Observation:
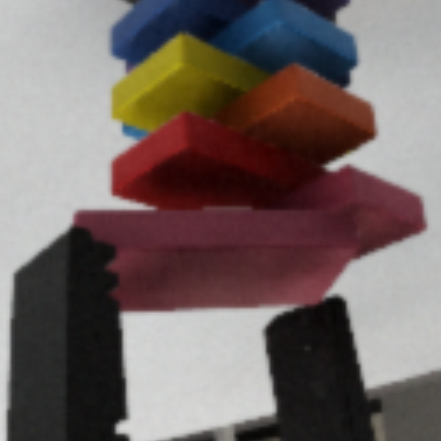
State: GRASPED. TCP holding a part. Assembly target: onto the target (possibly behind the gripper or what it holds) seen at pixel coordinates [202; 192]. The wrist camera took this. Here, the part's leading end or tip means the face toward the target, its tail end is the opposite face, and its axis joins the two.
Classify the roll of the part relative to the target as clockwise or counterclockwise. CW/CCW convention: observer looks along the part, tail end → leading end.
Counterclockwise
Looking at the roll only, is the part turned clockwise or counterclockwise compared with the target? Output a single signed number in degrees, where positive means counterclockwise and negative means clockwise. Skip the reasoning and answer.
26
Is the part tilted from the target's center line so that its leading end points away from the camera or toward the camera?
Away
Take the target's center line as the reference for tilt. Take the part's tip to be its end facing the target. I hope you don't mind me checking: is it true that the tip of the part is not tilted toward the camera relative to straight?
Yes
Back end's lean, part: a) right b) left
a
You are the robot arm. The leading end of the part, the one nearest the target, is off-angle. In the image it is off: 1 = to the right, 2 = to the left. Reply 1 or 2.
2
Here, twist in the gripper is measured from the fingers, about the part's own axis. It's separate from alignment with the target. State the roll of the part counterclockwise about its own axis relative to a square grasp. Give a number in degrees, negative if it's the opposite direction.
25
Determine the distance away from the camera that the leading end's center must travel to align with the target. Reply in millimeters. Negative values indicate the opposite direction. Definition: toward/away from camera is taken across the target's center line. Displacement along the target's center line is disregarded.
0.4
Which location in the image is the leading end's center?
(205, 243)
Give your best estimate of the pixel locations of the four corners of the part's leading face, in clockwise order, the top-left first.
(73, 207), (354, 207), (310, 272), (59, 279)
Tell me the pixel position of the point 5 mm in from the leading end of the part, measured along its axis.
(210, 271)
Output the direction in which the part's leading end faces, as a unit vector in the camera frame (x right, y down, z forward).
[-0.18, -0.86, 0.47]
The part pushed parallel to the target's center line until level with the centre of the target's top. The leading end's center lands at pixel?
(202, 191)
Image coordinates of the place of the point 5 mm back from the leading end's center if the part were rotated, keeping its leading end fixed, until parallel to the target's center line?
(206, 273)
